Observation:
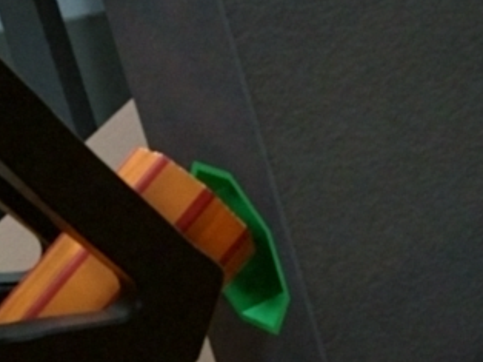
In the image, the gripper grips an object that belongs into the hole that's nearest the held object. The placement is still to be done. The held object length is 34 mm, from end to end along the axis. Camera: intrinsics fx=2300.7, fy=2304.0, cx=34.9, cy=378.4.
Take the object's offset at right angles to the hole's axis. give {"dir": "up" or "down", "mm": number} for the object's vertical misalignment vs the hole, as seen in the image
{"dir": "up", "mm": 9}

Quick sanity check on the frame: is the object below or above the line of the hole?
Above

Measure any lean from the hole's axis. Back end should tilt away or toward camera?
toward

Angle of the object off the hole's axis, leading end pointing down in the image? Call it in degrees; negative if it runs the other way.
-24

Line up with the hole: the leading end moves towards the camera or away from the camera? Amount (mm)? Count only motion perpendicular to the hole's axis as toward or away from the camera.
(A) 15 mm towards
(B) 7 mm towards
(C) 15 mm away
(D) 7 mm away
D

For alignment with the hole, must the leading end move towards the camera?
No
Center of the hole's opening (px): [235, 248]
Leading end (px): [197, 198]
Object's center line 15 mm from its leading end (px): [129, 278]
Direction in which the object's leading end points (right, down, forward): [0.65, -0.76, 0.08]
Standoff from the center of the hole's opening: 5 mm
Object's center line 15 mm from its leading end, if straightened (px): [106, 240]
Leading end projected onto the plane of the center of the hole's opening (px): [225, 184]
